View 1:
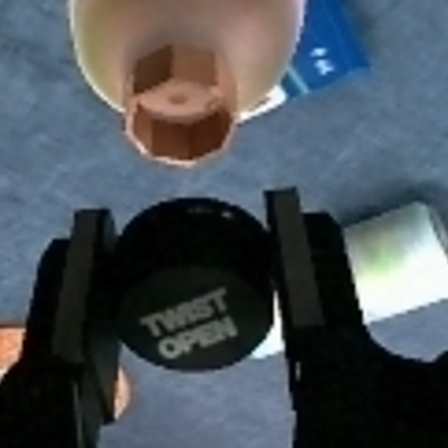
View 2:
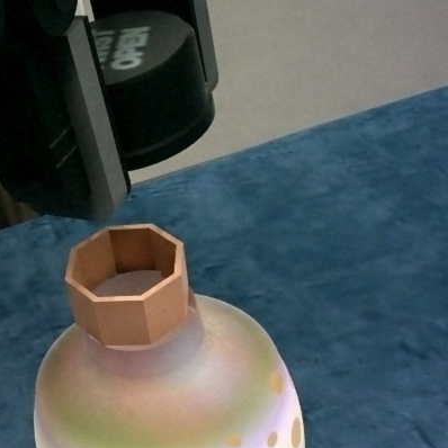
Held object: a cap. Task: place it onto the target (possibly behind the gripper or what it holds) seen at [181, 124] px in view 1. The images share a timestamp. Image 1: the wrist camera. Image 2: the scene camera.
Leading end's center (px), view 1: [194, 258]
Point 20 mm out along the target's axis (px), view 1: [181, 186]
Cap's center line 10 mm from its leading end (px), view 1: [194, 294]
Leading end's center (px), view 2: [130, 126]
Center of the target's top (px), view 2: [124, 261]
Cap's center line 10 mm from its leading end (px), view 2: [119, 80]
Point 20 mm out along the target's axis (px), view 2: [110, 188]
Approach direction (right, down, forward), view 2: [0.21, 0.71, 0.67]
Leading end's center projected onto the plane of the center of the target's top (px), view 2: [152, 261]
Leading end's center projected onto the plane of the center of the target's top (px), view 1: [192, 143]

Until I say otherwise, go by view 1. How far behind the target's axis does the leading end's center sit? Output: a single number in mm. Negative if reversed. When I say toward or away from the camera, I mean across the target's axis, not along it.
5.8

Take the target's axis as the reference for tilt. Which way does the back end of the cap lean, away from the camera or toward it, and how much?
Toward the camera, 6 degrees.

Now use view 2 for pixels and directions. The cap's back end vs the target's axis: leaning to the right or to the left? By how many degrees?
5 degrees left

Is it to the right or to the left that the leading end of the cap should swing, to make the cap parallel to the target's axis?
Left
